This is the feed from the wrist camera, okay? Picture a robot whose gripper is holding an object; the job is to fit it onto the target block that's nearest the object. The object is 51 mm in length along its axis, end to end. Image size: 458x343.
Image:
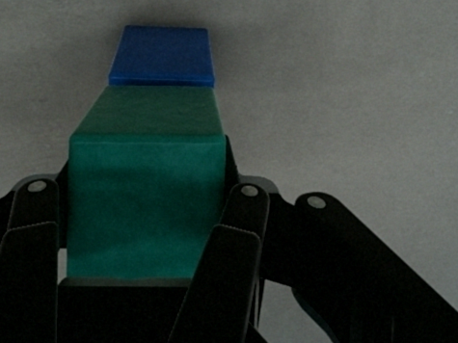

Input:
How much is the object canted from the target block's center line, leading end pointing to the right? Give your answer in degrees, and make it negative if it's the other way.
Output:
2
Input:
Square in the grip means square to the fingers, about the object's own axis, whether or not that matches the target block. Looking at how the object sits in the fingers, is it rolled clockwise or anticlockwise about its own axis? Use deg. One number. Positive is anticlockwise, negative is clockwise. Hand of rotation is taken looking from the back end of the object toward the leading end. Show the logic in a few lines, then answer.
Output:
Across its leading end, its midline runs from (104, 138) to (211, 138)
Square in the fingers, that would run from (104, 137) to (211, 139)
So it's rolled about 1° anticlockwise
Answer: 1
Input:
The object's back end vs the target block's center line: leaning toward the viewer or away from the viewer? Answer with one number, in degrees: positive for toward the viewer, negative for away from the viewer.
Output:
20
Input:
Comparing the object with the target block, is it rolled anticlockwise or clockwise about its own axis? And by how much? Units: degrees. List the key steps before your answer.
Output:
Across its leading end, its midline runs from (104, 138) to (211, 138)
Matched to the target block, that would run from (104, 136) to (211, 140)
So it's rolled about 2° anticlockwise
Answer: Anticlockwise, 2 degrees
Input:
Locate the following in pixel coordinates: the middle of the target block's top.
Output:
(160, 118)
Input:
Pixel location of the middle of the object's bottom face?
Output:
(158, 138)
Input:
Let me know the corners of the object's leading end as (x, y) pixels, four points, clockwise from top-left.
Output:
(105, 84), (213, 85), (210, 191), (102, 191)
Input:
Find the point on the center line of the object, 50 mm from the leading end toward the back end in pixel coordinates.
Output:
(145, 213)
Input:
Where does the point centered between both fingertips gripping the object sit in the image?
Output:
(156, 153)
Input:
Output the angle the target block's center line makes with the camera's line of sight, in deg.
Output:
42 degrees
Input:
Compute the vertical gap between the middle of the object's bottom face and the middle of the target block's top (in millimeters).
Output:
12.4 mm
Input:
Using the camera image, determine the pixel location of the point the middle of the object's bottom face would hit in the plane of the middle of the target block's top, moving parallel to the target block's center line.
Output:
(160, 118)
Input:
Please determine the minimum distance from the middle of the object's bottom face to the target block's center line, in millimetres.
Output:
0.2 mm
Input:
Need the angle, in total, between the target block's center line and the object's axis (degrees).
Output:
20 degrees
